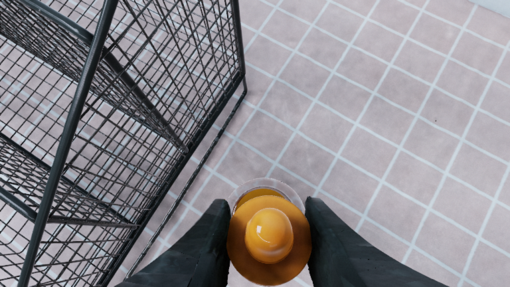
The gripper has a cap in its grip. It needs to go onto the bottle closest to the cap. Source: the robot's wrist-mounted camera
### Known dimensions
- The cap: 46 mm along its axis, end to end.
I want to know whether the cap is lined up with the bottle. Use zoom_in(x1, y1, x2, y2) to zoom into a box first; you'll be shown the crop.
zoom_in(160, 117, 330, 287)
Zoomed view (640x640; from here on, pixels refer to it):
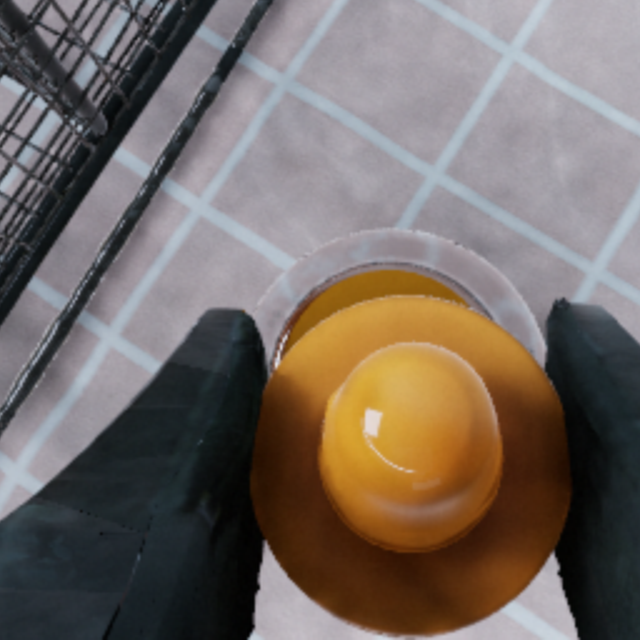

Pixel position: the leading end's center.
[407, 473]

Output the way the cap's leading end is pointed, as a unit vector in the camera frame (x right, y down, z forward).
[0.03, 0.39, 0.92]

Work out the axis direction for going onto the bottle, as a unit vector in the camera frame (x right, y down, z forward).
[0.04, 0.27, 0.96]

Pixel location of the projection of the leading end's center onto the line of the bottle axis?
[388, 378]

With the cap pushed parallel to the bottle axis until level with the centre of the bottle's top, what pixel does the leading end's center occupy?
[406, 470]

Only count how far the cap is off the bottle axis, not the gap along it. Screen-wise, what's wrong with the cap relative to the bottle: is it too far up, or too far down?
It's too far down on the screen.

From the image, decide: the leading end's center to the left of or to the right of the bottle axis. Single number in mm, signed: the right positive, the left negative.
+2.0

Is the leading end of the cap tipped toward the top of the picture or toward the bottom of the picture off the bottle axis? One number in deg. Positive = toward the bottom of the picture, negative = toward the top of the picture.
+8

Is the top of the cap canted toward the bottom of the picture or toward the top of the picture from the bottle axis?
up
